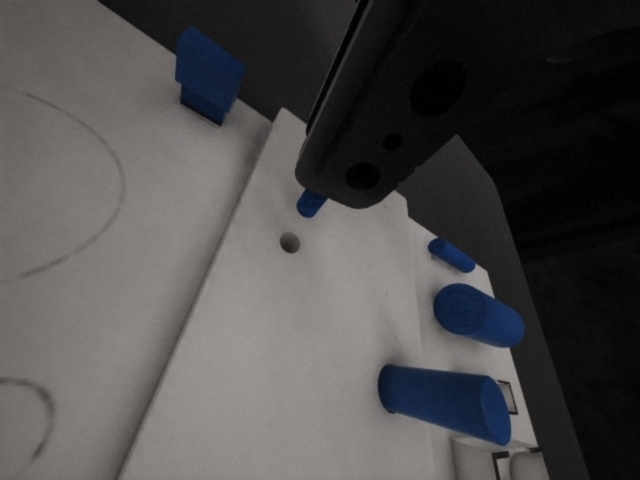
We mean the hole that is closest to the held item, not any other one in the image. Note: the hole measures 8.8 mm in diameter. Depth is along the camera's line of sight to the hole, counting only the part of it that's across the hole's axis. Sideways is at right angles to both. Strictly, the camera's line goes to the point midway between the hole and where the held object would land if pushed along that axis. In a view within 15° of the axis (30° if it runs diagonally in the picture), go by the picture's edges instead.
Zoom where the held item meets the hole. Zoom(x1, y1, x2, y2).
zoom(230, 150, 350, 270)
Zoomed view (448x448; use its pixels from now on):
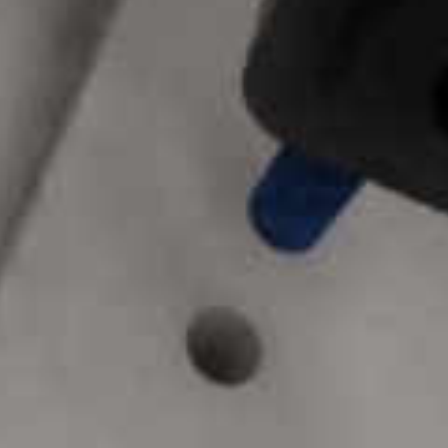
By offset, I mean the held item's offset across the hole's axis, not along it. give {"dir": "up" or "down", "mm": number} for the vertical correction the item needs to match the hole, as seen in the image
{"dir": "down", "mm": 6.2}
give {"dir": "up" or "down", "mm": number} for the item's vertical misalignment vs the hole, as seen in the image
{"dir": "up", "mm": 6.2}
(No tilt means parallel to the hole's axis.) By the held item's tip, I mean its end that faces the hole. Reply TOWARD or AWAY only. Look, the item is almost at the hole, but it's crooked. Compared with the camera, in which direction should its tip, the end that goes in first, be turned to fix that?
TOWARD
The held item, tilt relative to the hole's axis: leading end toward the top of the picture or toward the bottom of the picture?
Down
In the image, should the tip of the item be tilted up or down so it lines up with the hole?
up
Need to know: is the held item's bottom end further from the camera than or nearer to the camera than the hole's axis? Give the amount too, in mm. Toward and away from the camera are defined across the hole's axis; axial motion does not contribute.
Further, 7.6 mm
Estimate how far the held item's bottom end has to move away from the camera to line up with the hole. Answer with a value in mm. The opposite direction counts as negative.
-7.6
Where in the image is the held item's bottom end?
(283, 220)
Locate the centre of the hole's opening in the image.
(225, 345)
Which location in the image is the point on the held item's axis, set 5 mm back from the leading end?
(302, 192)
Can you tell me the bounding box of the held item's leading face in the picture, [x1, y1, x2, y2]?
[245, 186, 319, 255]
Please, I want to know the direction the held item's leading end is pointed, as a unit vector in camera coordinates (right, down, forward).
[-0.42, 0.42, 0.80]
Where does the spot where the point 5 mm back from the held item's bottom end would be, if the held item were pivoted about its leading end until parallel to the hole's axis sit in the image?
(309, 196)
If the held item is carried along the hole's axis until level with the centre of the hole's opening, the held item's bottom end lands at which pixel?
(231, 266)
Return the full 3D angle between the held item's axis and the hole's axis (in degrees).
10°
